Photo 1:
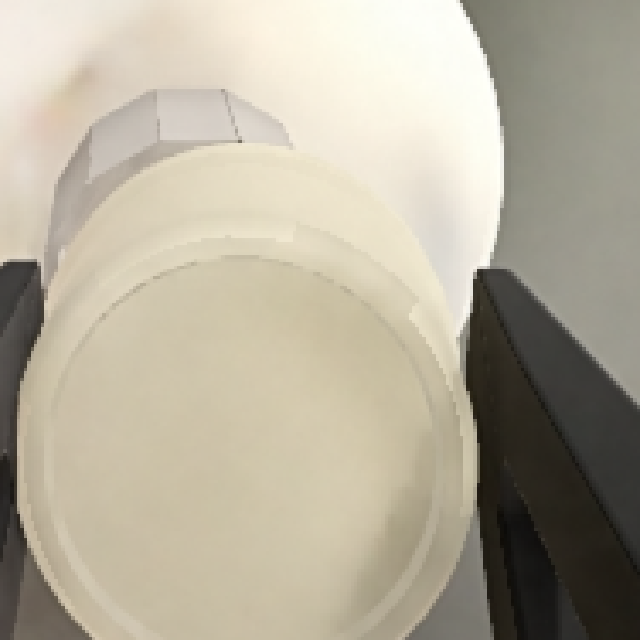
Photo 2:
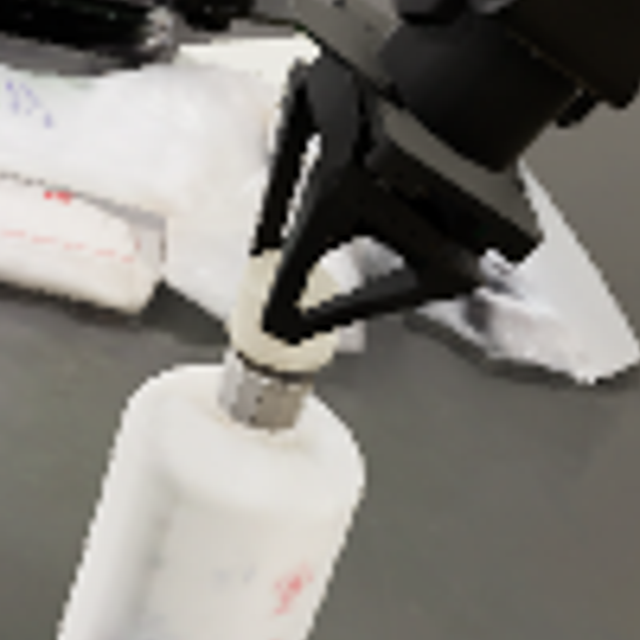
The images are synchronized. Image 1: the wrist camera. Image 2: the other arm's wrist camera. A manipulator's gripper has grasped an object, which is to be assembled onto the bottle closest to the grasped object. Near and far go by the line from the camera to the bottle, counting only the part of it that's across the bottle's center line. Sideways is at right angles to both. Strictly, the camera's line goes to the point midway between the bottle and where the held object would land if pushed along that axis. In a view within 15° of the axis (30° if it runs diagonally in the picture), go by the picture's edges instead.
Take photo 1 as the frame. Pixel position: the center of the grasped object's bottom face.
[248, 346]

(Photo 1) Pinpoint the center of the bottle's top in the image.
[195, 288]

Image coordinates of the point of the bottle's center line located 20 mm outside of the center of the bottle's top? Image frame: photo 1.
[209, 385]

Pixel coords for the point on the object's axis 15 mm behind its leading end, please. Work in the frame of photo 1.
[245, 408]

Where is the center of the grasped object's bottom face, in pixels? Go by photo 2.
[281, 337]

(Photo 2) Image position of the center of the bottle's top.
[271, 361]

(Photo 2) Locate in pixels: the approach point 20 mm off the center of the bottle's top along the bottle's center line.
[285, 315]

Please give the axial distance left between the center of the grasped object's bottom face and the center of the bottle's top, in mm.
8

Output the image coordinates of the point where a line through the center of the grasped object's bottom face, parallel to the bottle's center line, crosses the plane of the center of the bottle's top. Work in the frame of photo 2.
[275, 355]

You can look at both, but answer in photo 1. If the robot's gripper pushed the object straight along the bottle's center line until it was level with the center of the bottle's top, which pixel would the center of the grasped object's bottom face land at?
[240, 308]

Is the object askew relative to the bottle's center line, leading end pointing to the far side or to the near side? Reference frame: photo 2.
far side

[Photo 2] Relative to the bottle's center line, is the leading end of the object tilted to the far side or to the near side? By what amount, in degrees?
9° to the far side

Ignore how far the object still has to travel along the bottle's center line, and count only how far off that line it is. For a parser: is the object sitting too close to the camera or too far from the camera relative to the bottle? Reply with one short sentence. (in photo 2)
It is too far from the camera.

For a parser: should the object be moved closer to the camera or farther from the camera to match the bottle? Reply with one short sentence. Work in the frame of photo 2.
It should be moved closer to the camera.

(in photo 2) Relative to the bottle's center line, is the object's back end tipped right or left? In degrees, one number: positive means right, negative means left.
-5

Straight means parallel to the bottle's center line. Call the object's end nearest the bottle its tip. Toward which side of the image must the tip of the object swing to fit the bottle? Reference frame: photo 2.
Left

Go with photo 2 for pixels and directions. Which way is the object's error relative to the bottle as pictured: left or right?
Right

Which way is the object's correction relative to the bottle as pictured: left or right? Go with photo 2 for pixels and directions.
Left
